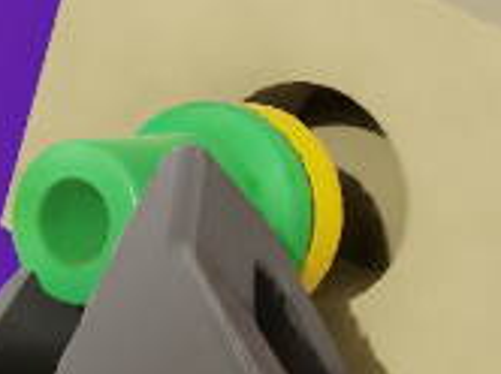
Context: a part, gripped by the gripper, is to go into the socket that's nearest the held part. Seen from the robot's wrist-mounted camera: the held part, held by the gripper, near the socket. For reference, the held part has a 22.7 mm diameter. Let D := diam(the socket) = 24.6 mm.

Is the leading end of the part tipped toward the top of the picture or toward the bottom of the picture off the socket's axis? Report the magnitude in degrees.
Down, 8 deg

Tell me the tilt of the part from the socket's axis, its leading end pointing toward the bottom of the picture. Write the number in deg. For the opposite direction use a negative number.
8
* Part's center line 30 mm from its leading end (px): (81, 222)
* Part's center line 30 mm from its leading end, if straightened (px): (85, 267)
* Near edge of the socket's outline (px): (400, 162)
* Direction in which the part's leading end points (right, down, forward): [0.58, -0.07, 0.81]
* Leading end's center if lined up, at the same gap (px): (271, 206)

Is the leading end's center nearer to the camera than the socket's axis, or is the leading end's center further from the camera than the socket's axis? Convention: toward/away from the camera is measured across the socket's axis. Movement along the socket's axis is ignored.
Further
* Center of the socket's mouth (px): (303, 195)
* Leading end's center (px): (250, 210)
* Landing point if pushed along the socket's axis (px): (282, 199)
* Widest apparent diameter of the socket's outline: 228 px
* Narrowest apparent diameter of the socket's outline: 197 px
